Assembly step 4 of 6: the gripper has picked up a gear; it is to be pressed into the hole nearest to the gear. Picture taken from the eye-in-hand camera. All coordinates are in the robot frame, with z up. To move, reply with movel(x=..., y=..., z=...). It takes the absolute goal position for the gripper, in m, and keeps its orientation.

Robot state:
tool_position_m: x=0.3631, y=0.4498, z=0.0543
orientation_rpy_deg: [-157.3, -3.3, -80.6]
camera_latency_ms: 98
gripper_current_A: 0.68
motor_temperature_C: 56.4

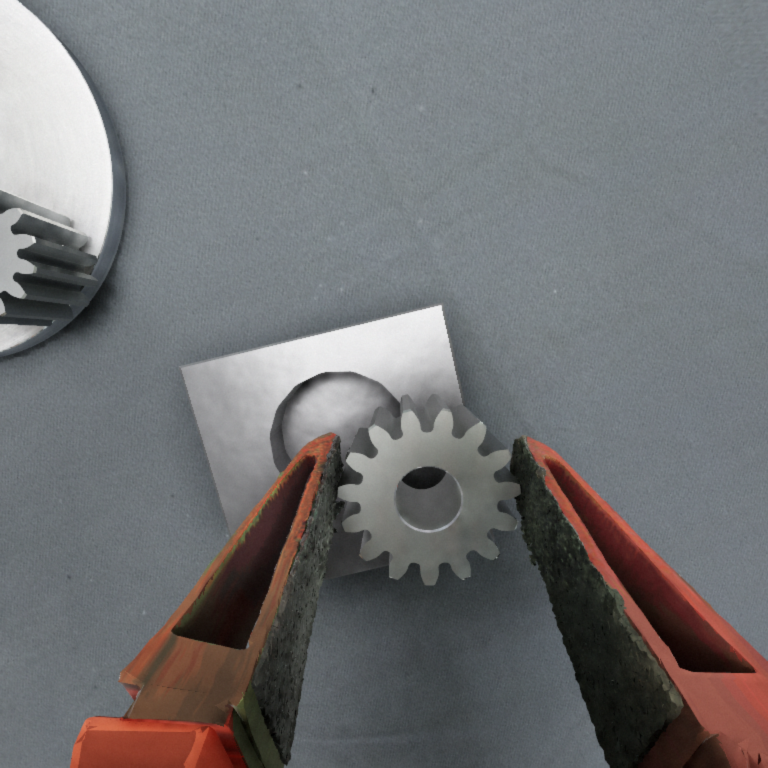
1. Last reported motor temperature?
56.4 C
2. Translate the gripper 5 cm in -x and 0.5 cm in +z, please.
movel(x=0.3131, y=0.4498, z=0.0593)
